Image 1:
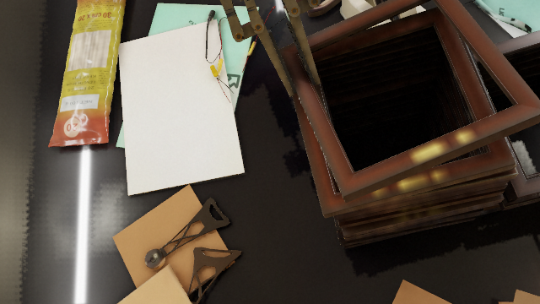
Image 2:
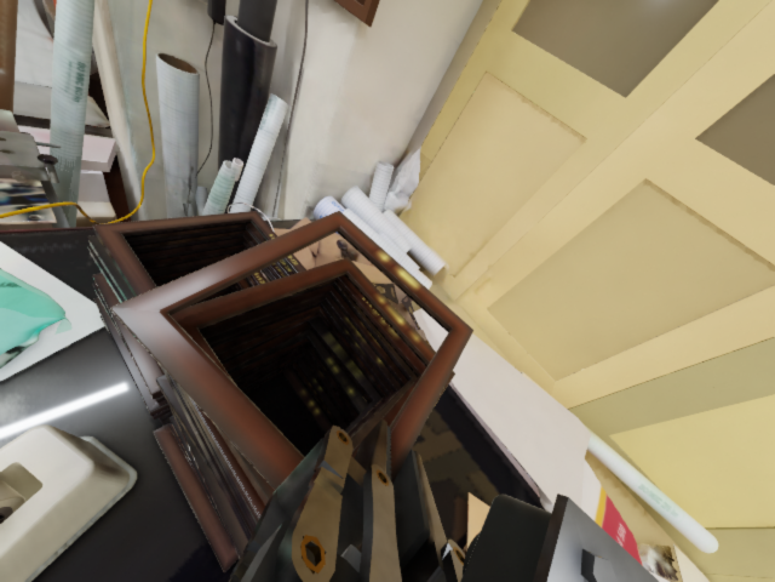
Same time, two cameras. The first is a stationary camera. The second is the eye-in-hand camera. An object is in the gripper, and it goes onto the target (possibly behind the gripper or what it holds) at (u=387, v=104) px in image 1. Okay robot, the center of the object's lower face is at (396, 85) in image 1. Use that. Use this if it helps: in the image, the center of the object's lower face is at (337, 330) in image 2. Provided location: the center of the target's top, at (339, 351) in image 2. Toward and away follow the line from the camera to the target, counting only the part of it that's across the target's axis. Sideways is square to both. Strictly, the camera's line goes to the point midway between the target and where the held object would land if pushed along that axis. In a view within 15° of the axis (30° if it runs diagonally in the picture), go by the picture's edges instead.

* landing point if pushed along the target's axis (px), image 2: (327, 345)
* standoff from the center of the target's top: 23.2 mm
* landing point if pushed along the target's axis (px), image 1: (396, 96)
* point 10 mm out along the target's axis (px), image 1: (387, 99)
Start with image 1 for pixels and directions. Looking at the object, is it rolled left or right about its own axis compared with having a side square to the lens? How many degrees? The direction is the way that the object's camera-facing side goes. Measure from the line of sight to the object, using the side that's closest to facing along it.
right, 21°
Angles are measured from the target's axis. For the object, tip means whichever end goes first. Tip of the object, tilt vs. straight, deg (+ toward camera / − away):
8°
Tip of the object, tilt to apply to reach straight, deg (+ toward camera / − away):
-8°
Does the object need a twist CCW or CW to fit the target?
It needs an 8° twist CW.
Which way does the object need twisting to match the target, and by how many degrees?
Clockwise, 8°
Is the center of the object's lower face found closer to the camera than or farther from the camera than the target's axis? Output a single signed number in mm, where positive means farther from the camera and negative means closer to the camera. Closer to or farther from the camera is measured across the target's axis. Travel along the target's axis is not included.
7.8
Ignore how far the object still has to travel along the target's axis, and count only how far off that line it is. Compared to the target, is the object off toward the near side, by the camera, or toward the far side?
Toward the far side, 7.8 mm.
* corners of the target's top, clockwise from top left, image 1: (281, 55), (445, 3), (516, 163), (322, 215)
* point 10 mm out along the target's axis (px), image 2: (344, 346)
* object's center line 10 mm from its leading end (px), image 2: (340, 324)
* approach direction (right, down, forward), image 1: [0.22, 0.34, 0.91]
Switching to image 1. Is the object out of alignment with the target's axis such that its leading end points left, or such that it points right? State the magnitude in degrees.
right, 4°
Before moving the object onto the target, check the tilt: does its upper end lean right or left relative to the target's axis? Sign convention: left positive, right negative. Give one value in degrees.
4
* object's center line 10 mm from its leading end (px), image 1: (396, 79)
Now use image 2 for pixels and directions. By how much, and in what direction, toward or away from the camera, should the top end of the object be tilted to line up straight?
9° away from the camera
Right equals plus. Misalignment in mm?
-11.5 mm
